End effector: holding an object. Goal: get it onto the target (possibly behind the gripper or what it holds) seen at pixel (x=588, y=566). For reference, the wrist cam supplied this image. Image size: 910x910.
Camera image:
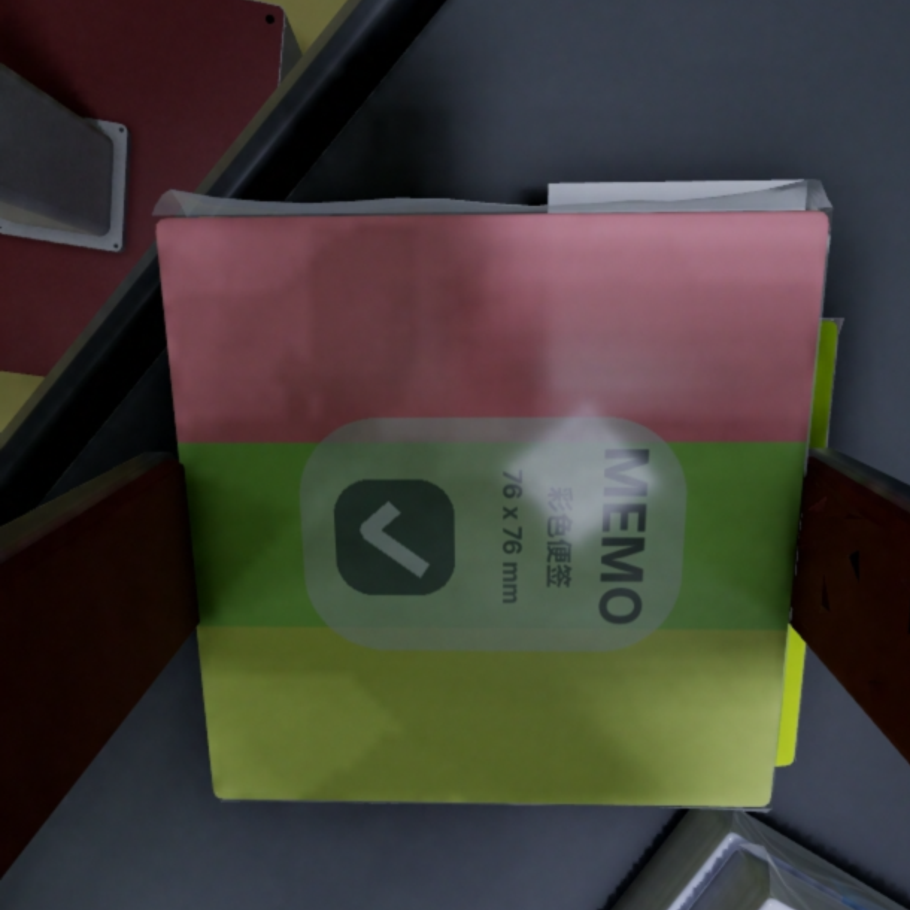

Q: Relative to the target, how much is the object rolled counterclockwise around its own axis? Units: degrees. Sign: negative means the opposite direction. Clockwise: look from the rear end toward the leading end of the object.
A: 0.1

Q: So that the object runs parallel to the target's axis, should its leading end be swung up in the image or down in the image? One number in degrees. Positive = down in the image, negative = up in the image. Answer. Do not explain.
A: 0.8

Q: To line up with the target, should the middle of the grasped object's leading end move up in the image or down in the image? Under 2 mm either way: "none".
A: Down

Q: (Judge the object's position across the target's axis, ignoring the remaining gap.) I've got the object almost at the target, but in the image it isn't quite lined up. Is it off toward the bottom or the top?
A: top

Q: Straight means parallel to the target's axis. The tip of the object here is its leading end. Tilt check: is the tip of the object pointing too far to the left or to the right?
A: right

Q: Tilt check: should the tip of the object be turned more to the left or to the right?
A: left

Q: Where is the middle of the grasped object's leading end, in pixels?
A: (493, 519)

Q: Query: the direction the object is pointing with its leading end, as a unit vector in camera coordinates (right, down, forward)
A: [0.03, -0.18, 0.98]

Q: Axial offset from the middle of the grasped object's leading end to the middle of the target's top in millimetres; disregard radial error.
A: 6 mm

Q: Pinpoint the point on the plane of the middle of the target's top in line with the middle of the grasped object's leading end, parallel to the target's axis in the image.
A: (488, 507)

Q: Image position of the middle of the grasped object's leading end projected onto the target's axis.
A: (600, 582)
